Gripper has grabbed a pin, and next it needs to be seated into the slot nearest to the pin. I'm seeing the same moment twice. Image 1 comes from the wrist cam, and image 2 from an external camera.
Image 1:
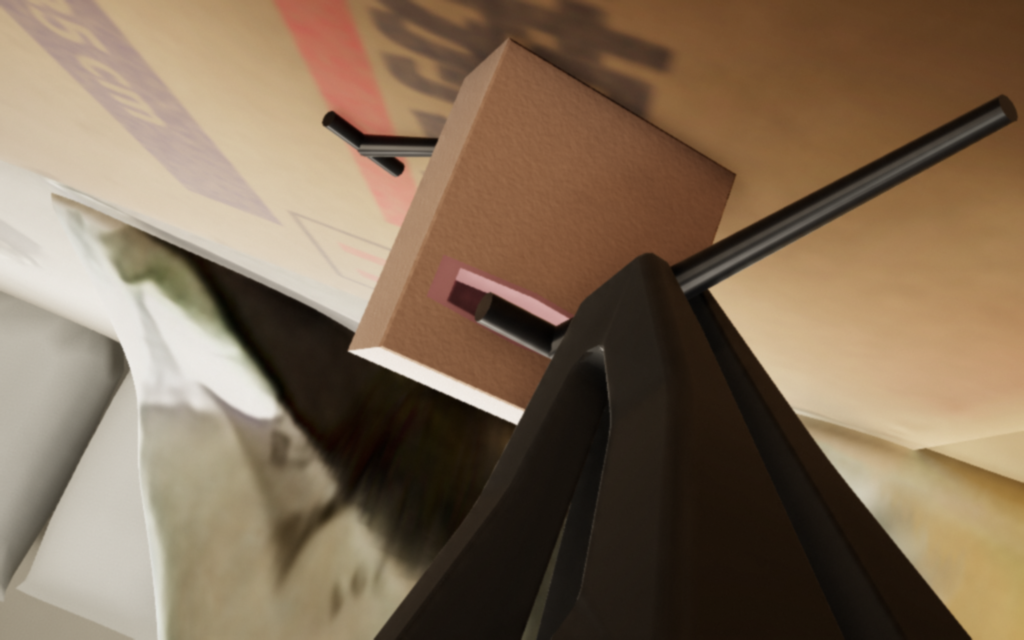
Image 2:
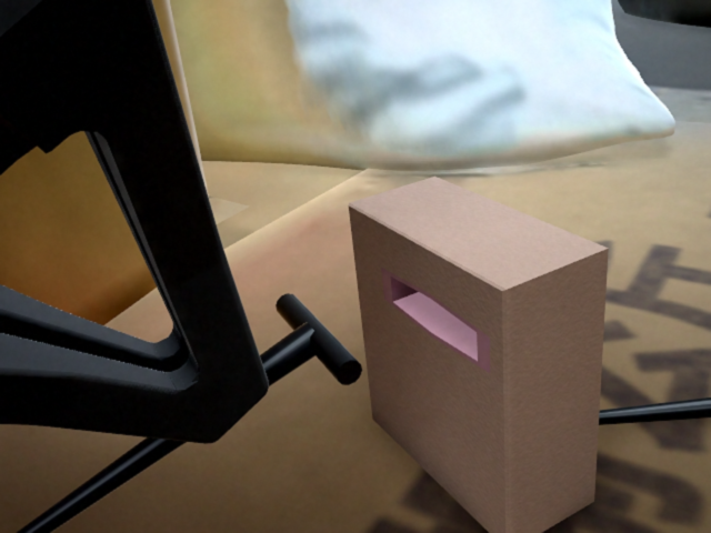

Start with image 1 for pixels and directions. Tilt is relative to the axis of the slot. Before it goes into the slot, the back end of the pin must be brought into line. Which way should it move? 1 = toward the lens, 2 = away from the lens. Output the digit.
1
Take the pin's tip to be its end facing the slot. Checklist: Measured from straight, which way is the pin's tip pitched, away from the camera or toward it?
The tip is pitched 13° toward the camera.
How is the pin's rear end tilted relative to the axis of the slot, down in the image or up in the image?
up
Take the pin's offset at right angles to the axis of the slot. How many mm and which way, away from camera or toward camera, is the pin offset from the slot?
7.5 mm toward the camera.
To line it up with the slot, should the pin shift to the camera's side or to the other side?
the other side
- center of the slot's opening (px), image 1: (525,319)
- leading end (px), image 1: (551,350)
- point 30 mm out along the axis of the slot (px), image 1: (604,306)
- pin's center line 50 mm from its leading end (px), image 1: (810,213)
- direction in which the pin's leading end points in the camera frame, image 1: [-0.53, 0.33, 0.78]
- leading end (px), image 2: (326,328)
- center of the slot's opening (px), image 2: (431,315)
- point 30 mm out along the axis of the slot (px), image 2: (301,367)
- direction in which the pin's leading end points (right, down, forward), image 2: [0.81, -0.55, 0.20]
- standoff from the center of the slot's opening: 25.4 mm
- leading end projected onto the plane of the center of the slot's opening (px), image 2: (439,284)
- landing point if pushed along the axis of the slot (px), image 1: (491,355)
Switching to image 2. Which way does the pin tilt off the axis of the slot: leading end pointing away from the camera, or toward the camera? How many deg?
toward, 14°
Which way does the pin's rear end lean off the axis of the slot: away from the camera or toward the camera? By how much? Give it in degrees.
away, 14°
